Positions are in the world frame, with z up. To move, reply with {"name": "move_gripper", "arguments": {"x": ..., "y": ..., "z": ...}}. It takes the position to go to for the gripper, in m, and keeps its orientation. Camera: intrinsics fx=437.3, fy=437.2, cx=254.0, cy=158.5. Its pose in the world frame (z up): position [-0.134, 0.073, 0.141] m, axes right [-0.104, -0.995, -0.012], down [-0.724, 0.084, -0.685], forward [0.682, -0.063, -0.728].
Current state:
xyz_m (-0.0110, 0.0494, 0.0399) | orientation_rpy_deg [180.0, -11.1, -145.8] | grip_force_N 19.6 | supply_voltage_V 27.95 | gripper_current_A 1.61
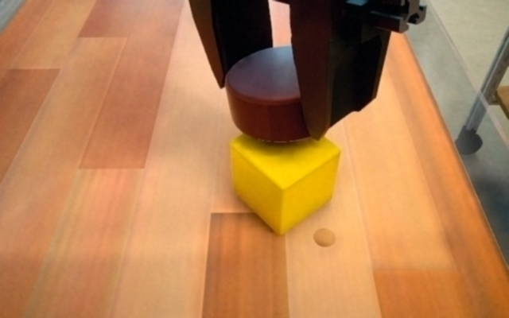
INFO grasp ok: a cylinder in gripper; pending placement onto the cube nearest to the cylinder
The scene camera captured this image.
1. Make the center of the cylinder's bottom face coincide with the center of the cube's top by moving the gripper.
{"name": "move_gripper", "arguments": {"x": -0.0233, "y": 0.0522, "z": 0.0344}}
